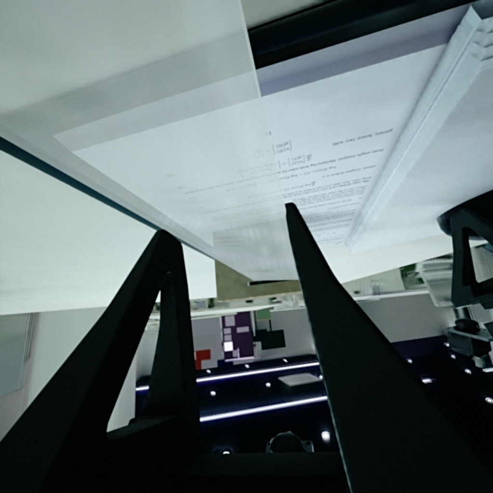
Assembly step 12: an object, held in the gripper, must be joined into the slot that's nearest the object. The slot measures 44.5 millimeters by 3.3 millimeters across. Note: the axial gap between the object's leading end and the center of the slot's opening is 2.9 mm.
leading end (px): x=276, y=278
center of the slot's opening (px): x=272, y=280
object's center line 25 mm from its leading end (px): x=272, y=275
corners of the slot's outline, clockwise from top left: x=249, y=282, x=295, y=275, x=296, y=279, x=249, y=285
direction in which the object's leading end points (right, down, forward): [0.23, 0.25, 0.94]
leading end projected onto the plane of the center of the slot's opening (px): x=276, y=279
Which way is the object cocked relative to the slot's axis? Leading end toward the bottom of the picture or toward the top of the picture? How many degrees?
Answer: 0°
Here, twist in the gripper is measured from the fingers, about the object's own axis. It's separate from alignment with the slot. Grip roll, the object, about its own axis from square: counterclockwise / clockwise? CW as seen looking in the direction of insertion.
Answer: clockwise
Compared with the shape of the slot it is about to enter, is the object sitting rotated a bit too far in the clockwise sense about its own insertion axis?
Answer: Yes
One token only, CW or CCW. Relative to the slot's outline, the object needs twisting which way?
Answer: CCW
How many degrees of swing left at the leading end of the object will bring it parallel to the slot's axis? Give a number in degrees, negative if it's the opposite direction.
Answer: -1
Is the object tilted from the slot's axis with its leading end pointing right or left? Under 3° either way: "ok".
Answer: ok
